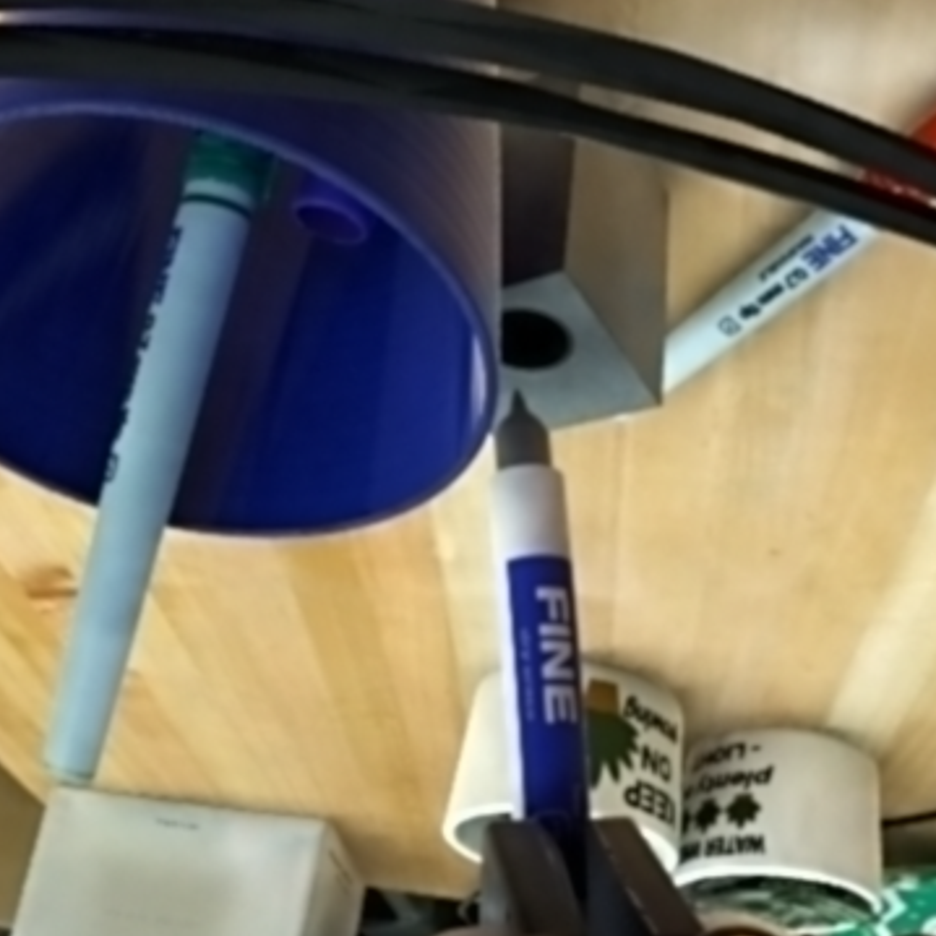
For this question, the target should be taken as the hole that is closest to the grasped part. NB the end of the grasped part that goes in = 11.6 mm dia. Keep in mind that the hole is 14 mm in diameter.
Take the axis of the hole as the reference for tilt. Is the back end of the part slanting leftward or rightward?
It slants rightward.
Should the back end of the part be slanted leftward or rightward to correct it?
It should be slanted leftward.
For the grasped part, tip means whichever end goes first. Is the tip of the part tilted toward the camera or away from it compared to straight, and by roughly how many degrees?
Toward the camera, 11°
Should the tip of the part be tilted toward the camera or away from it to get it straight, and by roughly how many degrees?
Away from the camera, 11°
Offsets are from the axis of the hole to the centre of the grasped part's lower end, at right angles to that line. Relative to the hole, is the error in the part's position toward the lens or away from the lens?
Toward the lens
